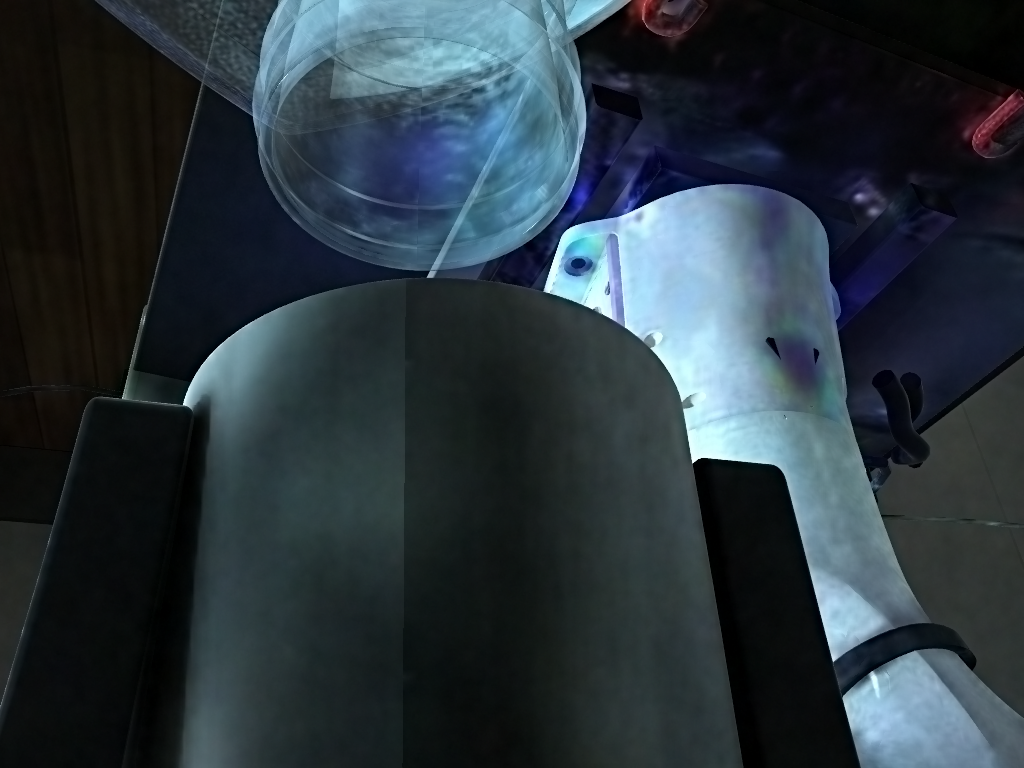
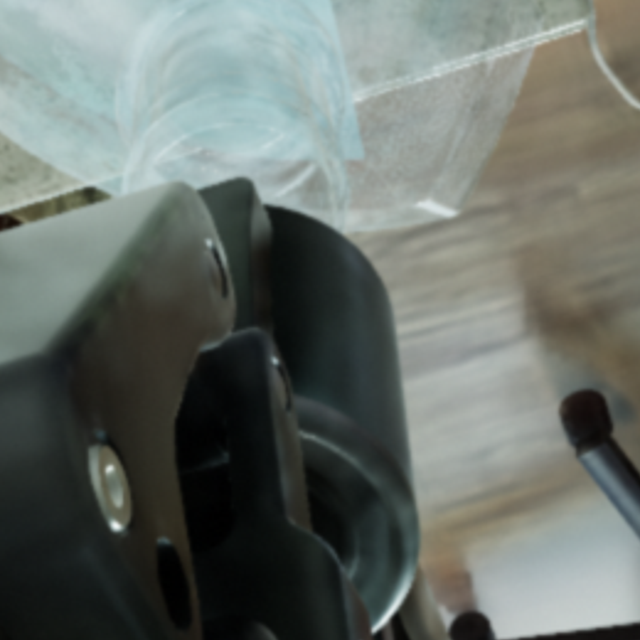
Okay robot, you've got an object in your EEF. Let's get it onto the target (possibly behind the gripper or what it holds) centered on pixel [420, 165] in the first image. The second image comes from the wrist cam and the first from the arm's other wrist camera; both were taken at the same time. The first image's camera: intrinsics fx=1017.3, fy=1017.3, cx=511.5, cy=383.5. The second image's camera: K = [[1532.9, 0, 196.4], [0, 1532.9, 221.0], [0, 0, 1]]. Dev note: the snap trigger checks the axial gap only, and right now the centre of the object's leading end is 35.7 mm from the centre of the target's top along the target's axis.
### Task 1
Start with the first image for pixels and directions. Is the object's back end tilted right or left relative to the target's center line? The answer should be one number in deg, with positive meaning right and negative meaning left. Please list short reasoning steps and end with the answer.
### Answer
Leading end at (437, 441)
20 mm back along its center line: (439, 658)
If it were straight, that would be at (435, 660)
The difference has a component of 4.2 px right
At about 13.23 px/mm, that's 4.2 / 13.23 = 0.3 mm
Its back end leans asin(0.3 / 20) = 1° that way, so its leading end points left
Final answer: +1

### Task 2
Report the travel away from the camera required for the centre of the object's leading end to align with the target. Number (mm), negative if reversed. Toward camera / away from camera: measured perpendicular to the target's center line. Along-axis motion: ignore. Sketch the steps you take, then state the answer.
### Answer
The first image: leading end at (437, 441), target at (420, 165)
The second image: leading end at (240, 338), target at (236, 218)
Let g be the gap along the axis, d the offset away from the first image's camera, and s the offset to the right in the first image
s ≈ 2.1 mm
In the first image it looks 23.7 mm out along the axis: 0.65 g + 0.76 d - 0.01 s = 23.7
In the second image it looks 16.2 mm out along the axis: 0.5 g - 0.37 d - 0.78 s = 16.2
Solving: g = 36.0 mm, d = 0.4 mm
Final answer: -0.4

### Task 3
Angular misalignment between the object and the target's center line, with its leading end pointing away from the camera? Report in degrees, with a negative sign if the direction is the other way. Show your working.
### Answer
Leading end at (437, 441)
20 mm back along its center line: (439, 658)
If it were straight, that would be at (435, 660)
The difference has a component of 1.6 px closer to the camera
At about 5.18 px/mm, that's 1.6 / 5.18 = 0.3 mm
Its back end leans asin(0.3 / 20) = 1° that way, so its leading end points farther from the camera
Final answer: +1
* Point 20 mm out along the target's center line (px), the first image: (417, 303)
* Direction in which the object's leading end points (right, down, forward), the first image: [-0.05, -0.79, 0.62]
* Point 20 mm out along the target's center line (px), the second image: (240, 288)
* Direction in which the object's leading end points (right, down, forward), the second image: [0.02, -0.50, 0.87]
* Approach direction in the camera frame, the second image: [0.00, -0.51, 0.86]
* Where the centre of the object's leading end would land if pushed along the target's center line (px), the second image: (234, 206)
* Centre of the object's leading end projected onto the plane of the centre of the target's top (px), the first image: (439, 170)

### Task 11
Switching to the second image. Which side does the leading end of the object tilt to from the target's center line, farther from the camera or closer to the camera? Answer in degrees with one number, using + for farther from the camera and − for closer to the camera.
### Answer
0

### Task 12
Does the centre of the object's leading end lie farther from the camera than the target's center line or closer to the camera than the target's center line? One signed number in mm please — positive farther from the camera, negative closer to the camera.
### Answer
-2.1

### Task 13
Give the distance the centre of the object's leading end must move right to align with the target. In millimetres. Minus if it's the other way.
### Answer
+0.3
